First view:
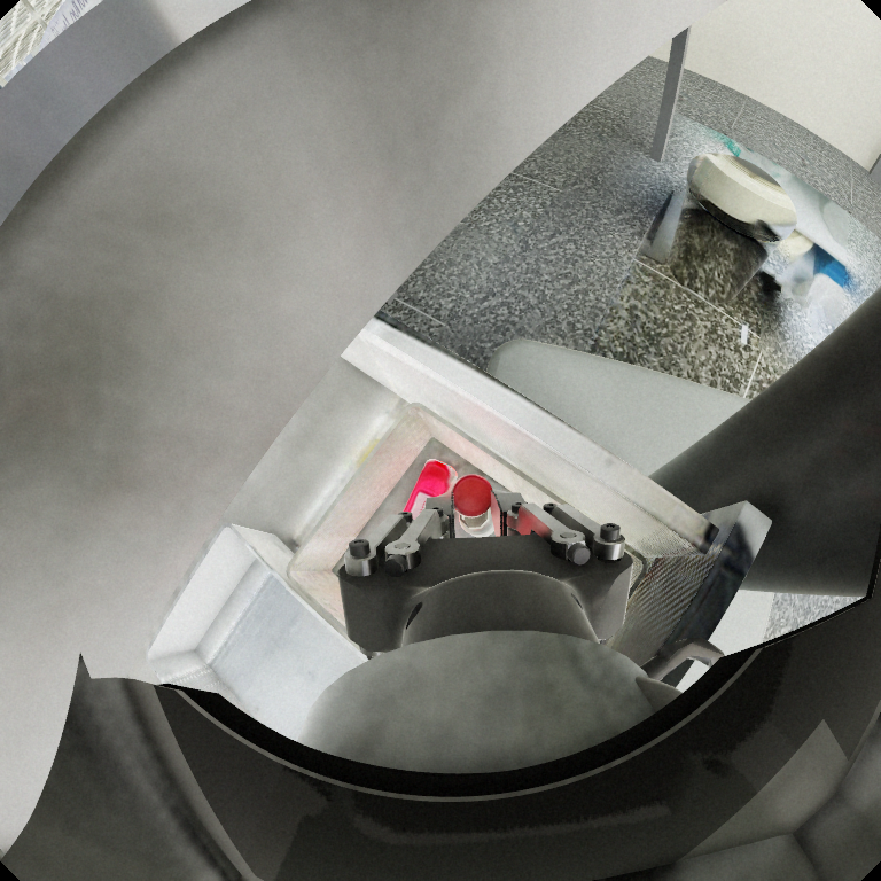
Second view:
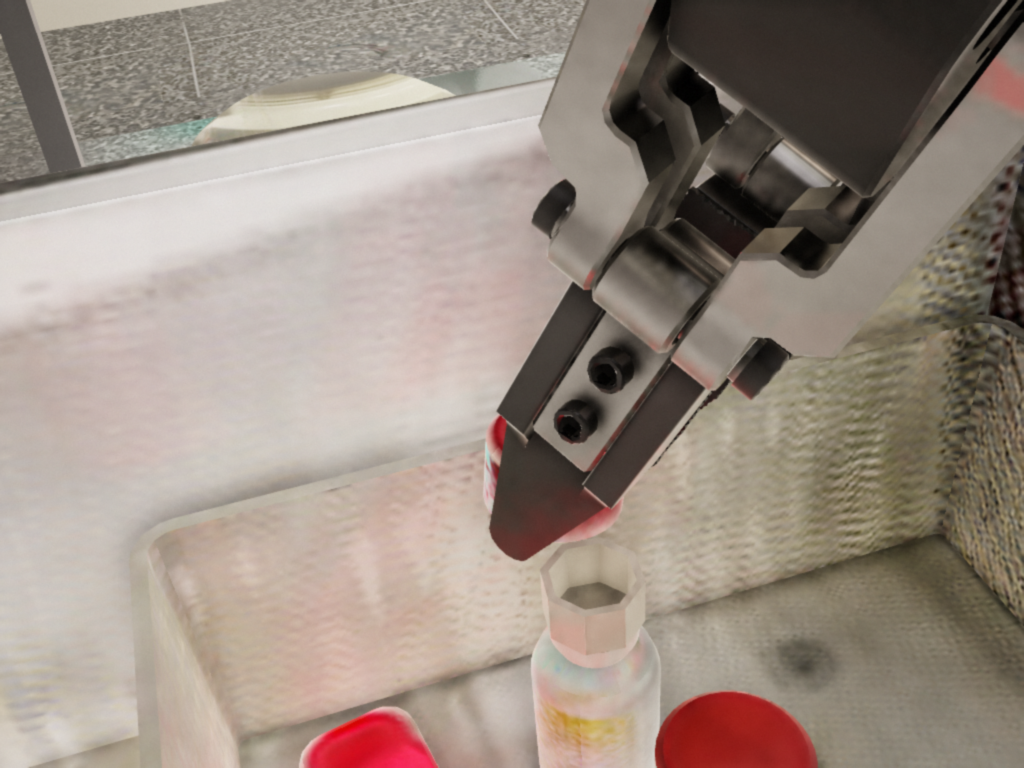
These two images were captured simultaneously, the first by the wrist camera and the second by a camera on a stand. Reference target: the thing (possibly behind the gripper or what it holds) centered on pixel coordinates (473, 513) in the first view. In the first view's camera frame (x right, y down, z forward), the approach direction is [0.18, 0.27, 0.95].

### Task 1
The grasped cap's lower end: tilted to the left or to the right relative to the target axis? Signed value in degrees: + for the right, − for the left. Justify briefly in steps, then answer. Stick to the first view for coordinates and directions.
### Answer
Lower end at (471, 497)
10 mm back along its center line: (471, 495)
If it were straight, that would be at (469, 494)
The difference has a component of 2.5 px to the right
At about 1.86 px/mm, that's 2.5 / 1.86 = 1.3 mm
Its upper end leans asin(1.3 / 10) = 7° that way, so its lower end points to the left
Answer: -7

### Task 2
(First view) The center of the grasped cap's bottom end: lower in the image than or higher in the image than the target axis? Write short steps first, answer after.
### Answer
Lower end at (471, 497), target at (473, 513)
Gap along the axis ≈ 14.1 mm
Pushed straight on, it lands at (473, 500)
Its miss has a component of 12.5 px toward the top of the picture
Scale that way ≈ 1.68 px/mm
Offset = 12.5 / 1.68 = 7.4 mm
Answer: higher

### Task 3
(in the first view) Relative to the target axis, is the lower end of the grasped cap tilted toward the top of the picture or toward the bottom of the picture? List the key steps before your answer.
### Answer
Lower end at (471, 497)
10 mm back along its center line: (471, 495)
If it were straight, that would be at (469, 494)
The difference has a component of 1.0 px toward the bottom of the picture
At about 1.84 px/mm, that's 1.0 / 1.84 = 0.5 mm
Its upper end leans asin(0.5 / 10) = 3° that way, so its lower end points toward the top of the picture
Answer: up
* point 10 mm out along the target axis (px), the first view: (472, 511)
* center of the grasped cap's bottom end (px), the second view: (552, 498)
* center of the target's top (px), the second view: (592, 575)
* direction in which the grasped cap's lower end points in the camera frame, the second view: [-0.06, 0.83, 0.55]
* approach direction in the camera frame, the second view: [0.07, 0.79, 0.62]
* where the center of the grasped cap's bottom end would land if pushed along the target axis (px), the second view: (556, 557)
